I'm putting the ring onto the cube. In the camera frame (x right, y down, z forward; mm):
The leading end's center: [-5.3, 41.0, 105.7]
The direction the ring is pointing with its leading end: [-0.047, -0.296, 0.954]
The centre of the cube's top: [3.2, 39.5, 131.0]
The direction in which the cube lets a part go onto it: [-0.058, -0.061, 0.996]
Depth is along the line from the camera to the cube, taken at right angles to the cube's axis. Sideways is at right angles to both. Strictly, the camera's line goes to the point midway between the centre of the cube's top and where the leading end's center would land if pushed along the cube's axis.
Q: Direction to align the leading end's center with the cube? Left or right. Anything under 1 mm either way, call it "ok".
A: Right

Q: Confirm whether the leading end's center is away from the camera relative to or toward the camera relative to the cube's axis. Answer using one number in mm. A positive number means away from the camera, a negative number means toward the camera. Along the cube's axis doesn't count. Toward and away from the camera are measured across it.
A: -1.2

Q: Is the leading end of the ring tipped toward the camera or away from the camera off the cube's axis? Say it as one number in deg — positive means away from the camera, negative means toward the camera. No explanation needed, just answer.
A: -14

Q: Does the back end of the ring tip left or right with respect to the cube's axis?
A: Left
